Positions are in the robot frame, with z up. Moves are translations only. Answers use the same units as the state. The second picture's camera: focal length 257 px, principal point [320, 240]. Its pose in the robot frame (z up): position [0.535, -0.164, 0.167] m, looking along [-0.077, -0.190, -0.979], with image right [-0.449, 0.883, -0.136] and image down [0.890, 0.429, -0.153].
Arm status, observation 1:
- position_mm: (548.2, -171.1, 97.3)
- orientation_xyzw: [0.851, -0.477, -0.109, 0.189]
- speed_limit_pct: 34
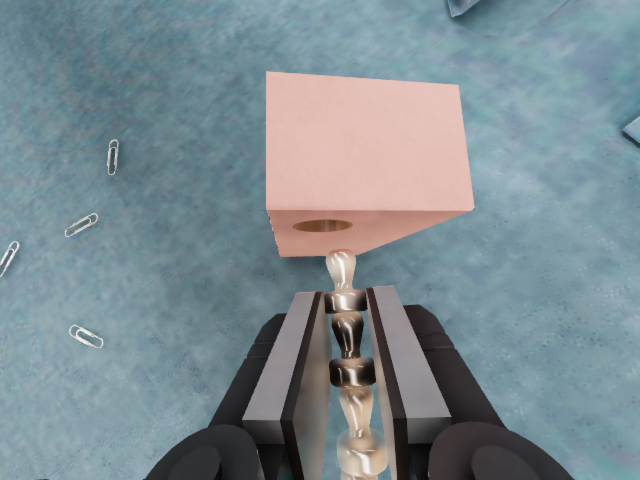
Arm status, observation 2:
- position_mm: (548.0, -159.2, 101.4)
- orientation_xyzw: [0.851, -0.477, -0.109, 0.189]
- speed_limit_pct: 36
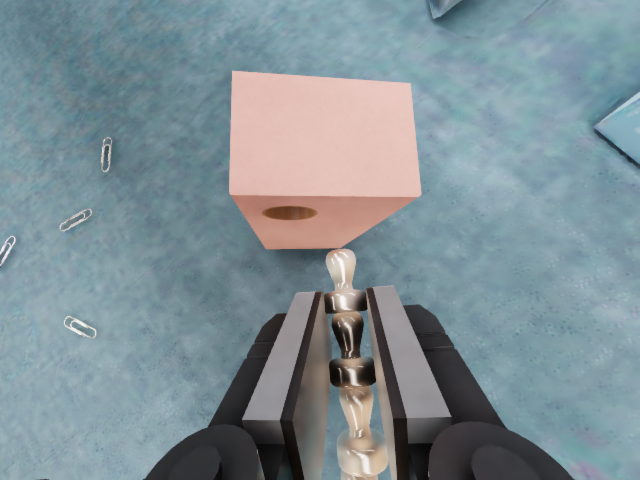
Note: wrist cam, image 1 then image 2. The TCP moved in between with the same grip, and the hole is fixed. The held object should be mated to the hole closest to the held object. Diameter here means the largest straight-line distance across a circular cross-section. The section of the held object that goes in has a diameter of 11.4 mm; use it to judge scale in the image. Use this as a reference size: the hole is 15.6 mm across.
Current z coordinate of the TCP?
101.4
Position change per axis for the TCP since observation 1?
(-0.2, 11.9, 4.1)
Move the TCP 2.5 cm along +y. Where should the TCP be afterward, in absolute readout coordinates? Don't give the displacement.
(548.0, -134.2, 101.4)
